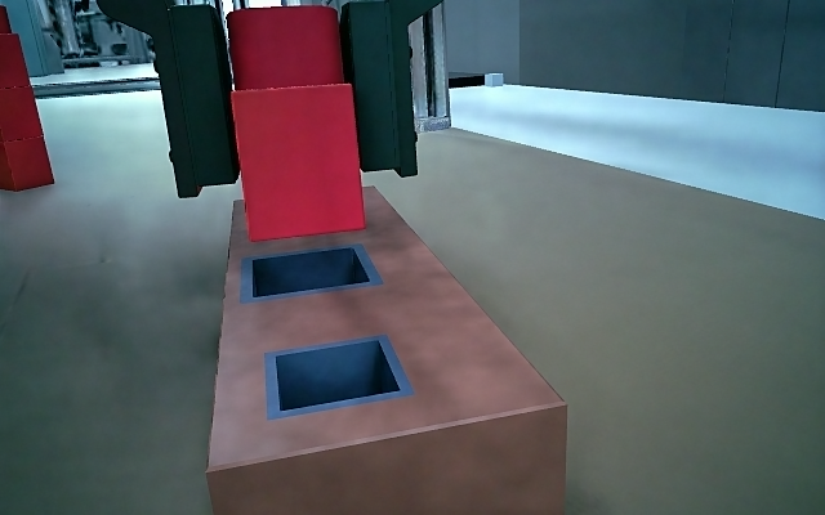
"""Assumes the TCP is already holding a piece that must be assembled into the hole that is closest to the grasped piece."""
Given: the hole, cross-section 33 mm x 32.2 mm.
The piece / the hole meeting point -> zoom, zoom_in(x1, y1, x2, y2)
zoom_in(90, 0, 550, 460)
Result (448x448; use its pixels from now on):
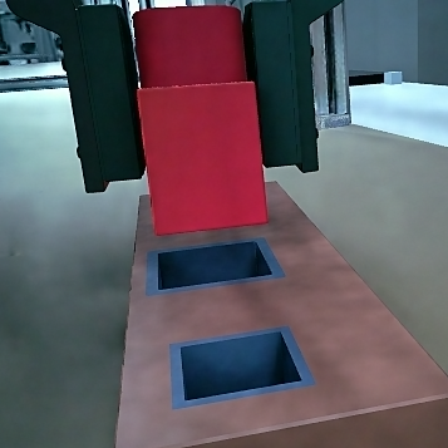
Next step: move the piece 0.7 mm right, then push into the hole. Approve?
Not yet. That move goes the wrong way. Swing the piece's top 8° toward the camera, pivoting on its lower end. Shift the piece 0.7 mm left. Then guide it straight in.
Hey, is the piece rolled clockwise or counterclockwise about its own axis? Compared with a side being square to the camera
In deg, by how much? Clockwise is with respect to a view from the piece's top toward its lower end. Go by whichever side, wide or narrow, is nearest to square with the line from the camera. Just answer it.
Counterclockwise, 2°
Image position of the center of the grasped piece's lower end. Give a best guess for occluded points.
[209, 222]
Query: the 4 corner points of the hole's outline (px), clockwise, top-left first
[157, 253], [255, 241], [272, 274], [158, 290]
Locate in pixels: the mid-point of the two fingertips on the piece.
[204, 175]
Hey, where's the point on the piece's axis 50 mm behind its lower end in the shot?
[189, 48]
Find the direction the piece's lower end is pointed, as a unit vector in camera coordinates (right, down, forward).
[0.08, 0.98, 0.19]
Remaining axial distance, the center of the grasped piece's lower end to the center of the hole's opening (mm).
13.1 mm
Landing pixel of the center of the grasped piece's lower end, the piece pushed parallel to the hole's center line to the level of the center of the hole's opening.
[214, 263]
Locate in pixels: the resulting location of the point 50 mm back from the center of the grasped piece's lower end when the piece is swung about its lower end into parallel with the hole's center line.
[189, 46]
